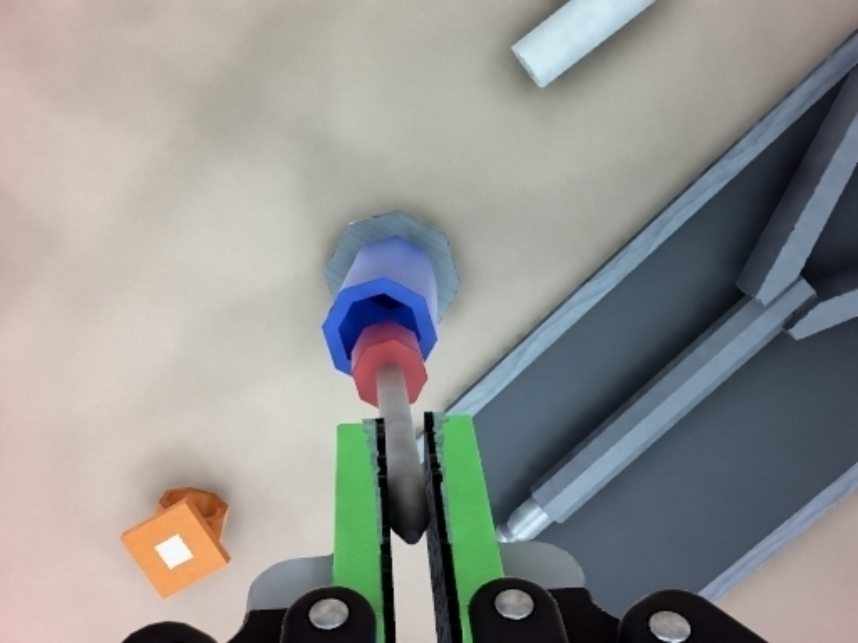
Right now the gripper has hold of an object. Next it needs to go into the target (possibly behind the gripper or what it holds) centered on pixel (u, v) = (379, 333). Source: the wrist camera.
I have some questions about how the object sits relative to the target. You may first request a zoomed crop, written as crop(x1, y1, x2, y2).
crop(260, 250, 460, 450)
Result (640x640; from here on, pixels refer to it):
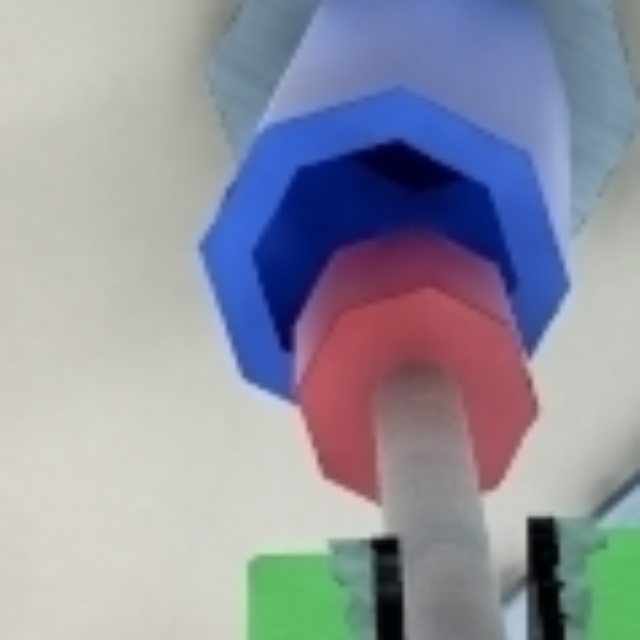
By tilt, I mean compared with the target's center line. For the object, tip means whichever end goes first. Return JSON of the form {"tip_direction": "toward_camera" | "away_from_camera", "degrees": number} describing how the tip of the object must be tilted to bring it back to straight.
{"tip_direction": "toward_camera", "degrees": 2}
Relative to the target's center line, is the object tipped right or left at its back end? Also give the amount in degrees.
Right, 5°
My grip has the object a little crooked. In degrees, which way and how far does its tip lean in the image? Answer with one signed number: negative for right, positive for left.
5°
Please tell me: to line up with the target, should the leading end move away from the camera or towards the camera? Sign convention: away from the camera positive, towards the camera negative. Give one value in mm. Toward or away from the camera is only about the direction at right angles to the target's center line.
-4.3
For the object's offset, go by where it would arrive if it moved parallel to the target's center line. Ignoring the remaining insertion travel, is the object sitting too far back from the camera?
Yes.
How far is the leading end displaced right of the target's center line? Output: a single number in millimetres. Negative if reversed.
3.1
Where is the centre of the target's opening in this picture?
(384, 268)
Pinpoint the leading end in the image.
(408, 333)
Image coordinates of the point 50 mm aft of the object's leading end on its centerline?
(434, 521)
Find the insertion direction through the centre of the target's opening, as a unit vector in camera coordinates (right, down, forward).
[0.01, -0.24, 0.97]
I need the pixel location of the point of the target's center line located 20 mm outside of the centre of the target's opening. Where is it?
(370, 332)
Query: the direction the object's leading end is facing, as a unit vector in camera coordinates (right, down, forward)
[-0.08, -0.22, 0.97]
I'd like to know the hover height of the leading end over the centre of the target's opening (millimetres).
3.8 mm
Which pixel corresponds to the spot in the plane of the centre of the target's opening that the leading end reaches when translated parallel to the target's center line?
(410, 321)
